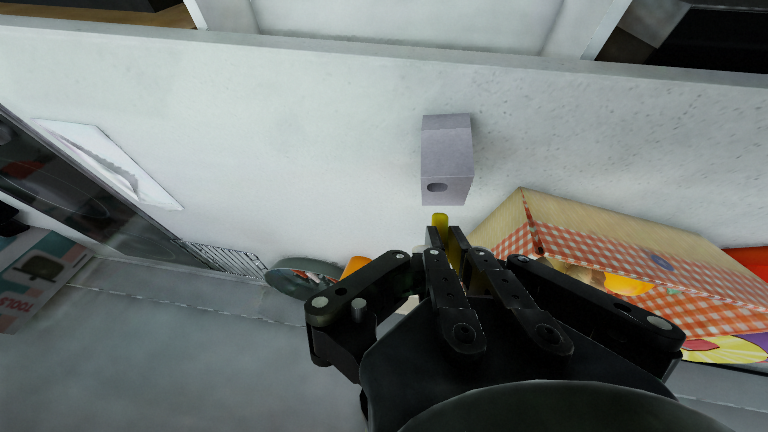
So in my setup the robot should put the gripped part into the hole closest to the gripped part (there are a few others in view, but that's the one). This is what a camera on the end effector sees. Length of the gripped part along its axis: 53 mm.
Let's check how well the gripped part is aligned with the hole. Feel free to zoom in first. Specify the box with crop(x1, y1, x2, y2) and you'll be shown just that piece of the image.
crop(380, 150, 480, 250)
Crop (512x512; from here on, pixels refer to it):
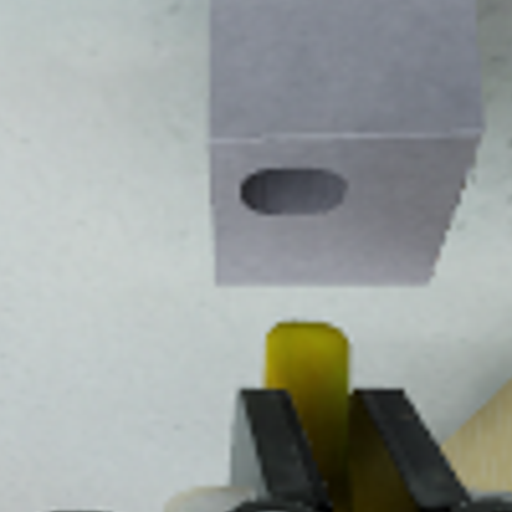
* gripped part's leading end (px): x=307, y=328
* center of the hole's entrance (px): x=292, y=192
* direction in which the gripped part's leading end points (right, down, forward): [0.09, -0.93, 0.35]
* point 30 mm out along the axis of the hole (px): x=294, y=368
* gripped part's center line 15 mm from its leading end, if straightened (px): x=308, y=425
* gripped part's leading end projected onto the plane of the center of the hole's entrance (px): x=304, y=174

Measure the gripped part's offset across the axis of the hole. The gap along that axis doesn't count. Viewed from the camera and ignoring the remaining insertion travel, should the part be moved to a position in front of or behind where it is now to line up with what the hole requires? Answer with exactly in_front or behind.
behind

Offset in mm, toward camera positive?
5.9 mm

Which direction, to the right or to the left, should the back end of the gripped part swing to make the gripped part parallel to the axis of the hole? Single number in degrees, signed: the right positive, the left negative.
1

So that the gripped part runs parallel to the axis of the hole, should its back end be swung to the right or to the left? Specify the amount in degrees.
right, 1 degree

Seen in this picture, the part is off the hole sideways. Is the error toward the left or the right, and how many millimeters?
Toward the right, 1.9 mm

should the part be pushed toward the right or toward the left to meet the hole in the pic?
toward the left
